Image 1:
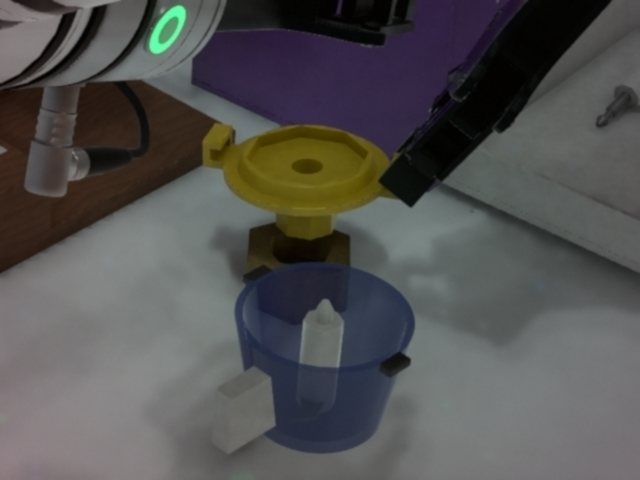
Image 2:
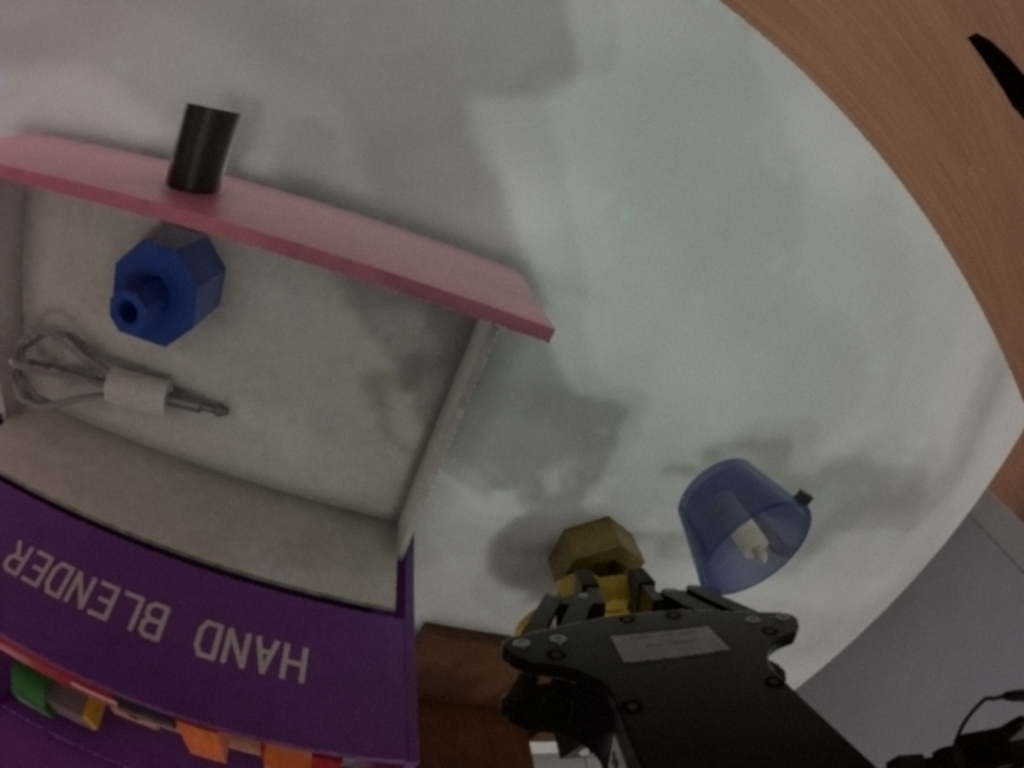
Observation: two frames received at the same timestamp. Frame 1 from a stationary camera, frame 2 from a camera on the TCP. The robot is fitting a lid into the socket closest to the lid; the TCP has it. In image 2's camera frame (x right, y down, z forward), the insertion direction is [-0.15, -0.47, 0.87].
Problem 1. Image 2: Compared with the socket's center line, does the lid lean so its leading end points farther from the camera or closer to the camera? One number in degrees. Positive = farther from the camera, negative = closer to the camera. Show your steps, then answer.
If it were straight, the lid would be seen about 55° from end-on
It's seen about 59° from end-on
Its back end leans 59 - 55 = 4° farther from the camera, so its leading end points closer to the camera
=> -4

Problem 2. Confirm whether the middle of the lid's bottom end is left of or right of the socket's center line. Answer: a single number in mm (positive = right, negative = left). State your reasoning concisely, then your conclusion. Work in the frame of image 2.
Leading end at (577, 585), socket at (601, 576)
Gap along the axis ≈ 2.9 mm
Pushed straight in, it lands at (575, 581)
Its miss has a component of 26.0 px left
Scale that way ≈ 1.93 px/mm
Offset = 26.0 / 1.93 = 13.5 mm
=> -13.5

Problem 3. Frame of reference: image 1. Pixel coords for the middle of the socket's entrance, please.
(299, 248)

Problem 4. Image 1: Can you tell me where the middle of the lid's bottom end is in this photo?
(306, 224)

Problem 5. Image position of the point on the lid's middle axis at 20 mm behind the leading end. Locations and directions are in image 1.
(307, 182)

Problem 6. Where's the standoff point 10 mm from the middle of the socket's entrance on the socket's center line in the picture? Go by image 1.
(301, 228)

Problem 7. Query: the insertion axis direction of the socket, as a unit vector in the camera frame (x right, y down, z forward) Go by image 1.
[-0.08, 0.82, 0.57]

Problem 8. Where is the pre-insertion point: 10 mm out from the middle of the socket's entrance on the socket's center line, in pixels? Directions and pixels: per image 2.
(606, 591)

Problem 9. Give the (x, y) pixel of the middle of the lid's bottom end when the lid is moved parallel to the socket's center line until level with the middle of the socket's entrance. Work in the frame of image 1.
(305, 229)

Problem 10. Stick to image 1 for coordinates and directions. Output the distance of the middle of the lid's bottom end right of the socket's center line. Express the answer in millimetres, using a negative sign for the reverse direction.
+2.0

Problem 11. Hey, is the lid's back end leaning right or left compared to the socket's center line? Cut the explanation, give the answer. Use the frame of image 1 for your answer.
Left

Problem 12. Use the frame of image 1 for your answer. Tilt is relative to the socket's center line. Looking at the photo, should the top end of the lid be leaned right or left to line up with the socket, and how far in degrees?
Right, 4°
